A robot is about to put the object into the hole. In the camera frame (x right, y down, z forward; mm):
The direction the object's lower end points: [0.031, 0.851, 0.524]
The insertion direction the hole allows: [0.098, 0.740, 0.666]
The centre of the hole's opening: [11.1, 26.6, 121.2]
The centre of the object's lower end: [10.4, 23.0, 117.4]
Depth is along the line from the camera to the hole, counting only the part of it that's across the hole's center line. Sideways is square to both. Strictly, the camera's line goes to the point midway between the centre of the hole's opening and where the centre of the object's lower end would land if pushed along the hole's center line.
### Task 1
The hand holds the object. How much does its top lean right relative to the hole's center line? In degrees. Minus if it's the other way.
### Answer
4
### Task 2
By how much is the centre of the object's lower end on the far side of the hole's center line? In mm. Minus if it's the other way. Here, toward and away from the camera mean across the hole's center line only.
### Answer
0
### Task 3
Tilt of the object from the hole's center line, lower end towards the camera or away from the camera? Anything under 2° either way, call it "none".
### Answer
towards
